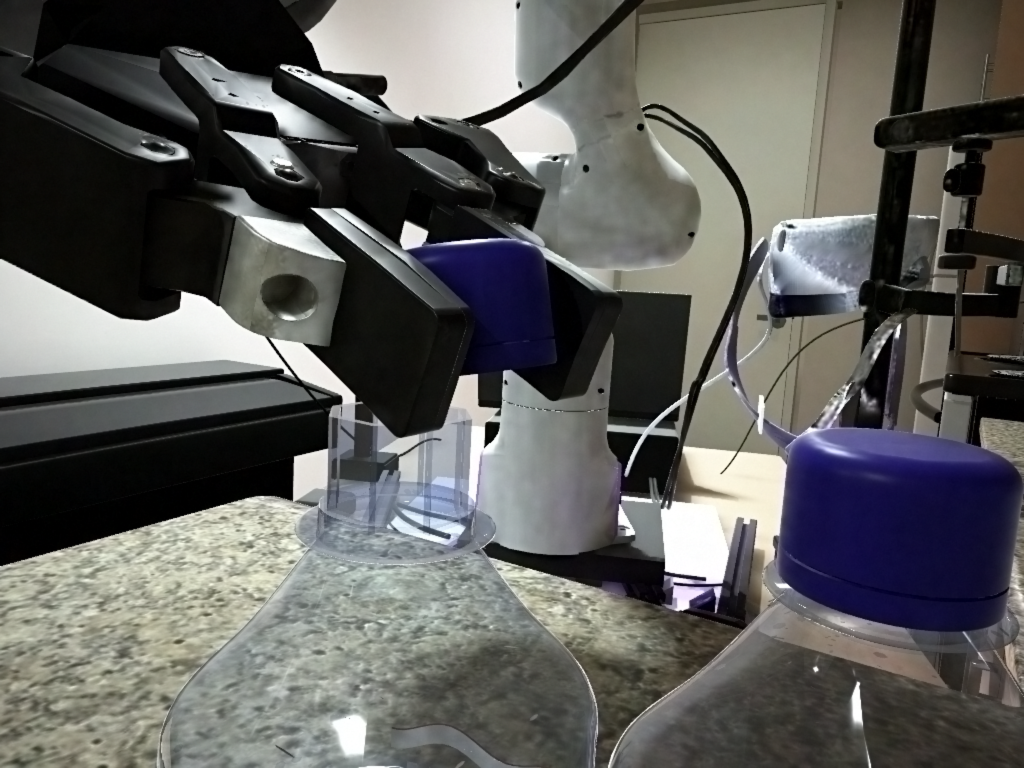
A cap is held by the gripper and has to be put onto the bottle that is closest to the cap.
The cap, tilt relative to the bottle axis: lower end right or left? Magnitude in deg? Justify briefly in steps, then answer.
Lower end at (471, 372)
20 mm back along its center line: (457, 254)
If it were straight, that would be at (477, 252)
The difference has a component of 19.3 px left
At about 6.0 px/mm, that's 19.3 / 6.0 = 3.2 mm
Its top leans asin(3.2 / 20) = 9° that way, so its lower end points right
Answer: 9° right

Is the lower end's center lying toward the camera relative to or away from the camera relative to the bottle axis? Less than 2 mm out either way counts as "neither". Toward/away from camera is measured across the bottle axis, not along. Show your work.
Lower end at (471, 372), bottle at (401, 412)
Gap along the axis ≈ 6.3 mm
Pushed straight on, it lands at (469, 408)
Its miss has a component of 5.7 px away from the camera
Scale that way ≈ 1.06 px/mm
Offset = 5.7 / 1.06 = 5.4 mm
Answer: Away

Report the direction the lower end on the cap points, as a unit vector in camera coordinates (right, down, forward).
[0.12, 0.99, 0.04]

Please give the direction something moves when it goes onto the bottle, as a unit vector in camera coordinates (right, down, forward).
[-0.06, 0.99, 0.14]
